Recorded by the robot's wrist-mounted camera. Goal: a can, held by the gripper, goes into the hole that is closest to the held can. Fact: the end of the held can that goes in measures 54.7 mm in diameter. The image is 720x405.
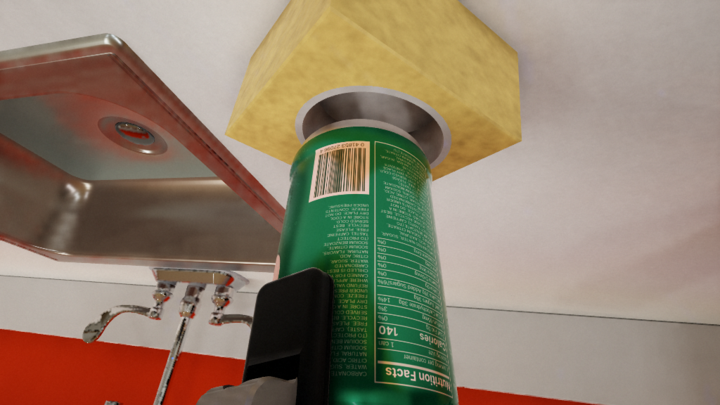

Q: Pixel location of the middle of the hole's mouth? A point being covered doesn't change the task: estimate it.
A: (372, 140)
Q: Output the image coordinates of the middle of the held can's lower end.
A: (361, 166)
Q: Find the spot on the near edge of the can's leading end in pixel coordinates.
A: (366, 117)
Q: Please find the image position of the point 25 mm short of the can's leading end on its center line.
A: (359, 218)
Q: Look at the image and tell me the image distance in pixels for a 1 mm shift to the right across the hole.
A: 2.5
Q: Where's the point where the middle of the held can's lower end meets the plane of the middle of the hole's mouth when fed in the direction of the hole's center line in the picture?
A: (364, 149)
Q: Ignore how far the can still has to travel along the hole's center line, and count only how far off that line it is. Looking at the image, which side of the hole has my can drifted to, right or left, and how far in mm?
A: Left, 3 mm
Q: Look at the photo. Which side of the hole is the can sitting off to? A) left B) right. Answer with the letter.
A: A
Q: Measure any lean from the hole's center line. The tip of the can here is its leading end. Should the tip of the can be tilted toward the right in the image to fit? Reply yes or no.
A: yes
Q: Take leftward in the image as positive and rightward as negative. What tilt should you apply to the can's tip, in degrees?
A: -5°
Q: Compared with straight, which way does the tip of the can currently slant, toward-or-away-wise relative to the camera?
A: Away from the camera
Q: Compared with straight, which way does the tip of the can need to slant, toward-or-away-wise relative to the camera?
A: Toward the camera
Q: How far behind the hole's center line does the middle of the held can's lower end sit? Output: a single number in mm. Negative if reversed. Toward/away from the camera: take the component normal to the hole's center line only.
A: 7
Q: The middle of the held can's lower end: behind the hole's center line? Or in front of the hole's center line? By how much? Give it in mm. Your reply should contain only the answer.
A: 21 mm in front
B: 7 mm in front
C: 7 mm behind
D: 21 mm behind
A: C
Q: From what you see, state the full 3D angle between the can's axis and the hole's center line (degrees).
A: 12
